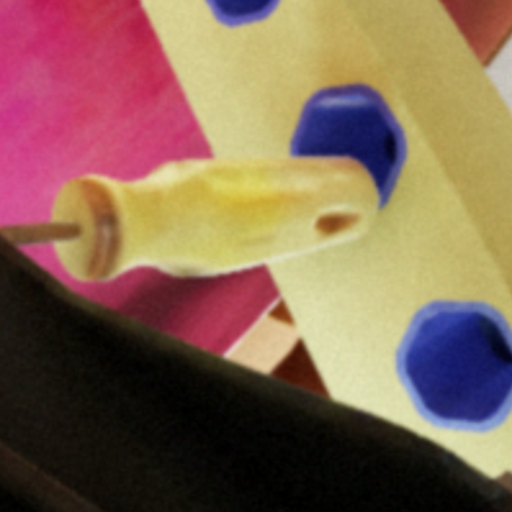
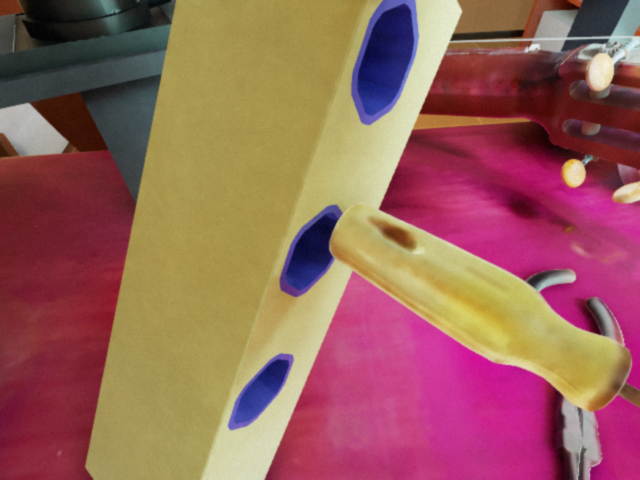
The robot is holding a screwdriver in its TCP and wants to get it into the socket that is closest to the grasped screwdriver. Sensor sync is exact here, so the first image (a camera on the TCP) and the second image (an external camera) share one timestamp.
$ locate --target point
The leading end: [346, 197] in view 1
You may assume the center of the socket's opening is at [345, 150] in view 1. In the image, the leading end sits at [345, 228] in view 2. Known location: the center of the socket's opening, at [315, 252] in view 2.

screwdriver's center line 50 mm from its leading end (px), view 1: [163, 220]
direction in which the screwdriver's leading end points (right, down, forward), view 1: [0.72, 0.05, 0.69]
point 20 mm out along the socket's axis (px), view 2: [374, 287]
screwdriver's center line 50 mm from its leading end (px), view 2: [527, 333]
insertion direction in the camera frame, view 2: [-0.78, -0.45, 0.44]
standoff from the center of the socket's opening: 5.0 mm
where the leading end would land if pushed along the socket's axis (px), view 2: [331, 220]
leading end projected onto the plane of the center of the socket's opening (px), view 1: [359, 195]

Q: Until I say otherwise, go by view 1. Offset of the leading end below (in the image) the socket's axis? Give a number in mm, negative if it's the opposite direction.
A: 9.9

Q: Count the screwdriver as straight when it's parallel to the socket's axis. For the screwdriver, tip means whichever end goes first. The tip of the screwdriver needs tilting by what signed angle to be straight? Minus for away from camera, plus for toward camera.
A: -2°

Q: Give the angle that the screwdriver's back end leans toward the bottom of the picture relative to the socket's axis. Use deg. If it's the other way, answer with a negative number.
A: -1

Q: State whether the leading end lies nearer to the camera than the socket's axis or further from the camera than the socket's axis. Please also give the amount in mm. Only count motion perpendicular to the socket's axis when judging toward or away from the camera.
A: nearer, 2.1 mm
